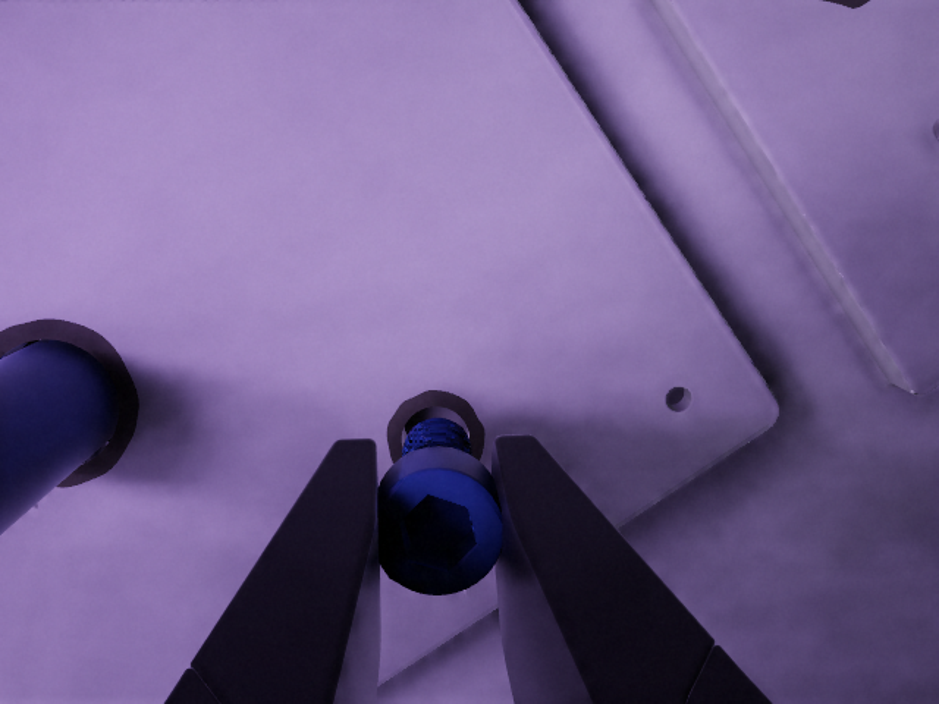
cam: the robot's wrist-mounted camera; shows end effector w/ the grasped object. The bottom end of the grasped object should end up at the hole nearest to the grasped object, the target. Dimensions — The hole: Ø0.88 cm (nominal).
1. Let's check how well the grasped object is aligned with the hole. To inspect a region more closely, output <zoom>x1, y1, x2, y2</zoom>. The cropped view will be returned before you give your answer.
<zoom>310, 340, 560, 590</zoom>
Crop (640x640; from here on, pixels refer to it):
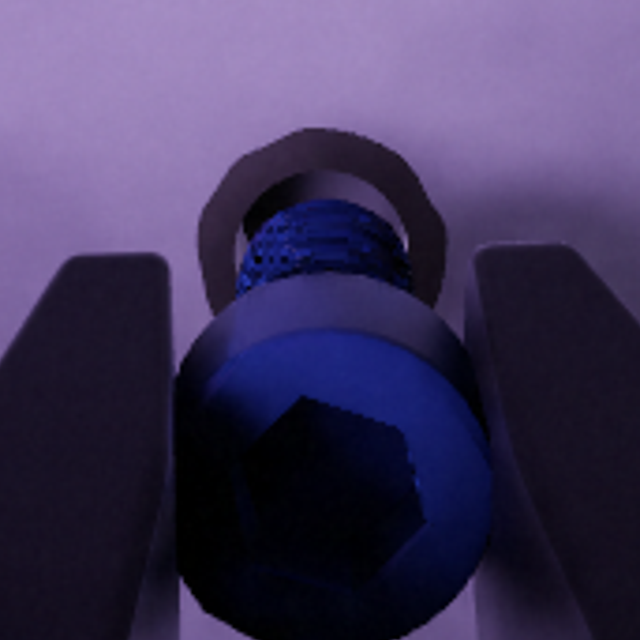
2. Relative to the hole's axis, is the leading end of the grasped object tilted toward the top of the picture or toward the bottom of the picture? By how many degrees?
1° down
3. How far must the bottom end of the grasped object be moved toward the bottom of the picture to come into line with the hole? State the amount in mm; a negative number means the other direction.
+2
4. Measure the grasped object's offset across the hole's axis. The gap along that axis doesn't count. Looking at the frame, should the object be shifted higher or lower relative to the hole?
Lower
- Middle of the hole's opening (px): [321, 254]
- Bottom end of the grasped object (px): [325, 279]
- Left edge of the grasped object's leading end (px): [238, 279]
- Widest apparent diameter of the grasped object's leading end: 174 px
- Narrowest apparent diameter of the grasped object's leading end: 168 px
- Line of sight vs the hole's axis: 15°
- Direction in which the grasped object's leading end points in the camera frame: [-0.03, -0.17, 0.98]
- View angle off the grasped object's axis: 15°
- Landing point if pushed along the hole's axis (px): [325, 223]
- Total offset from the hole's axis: 2 mm
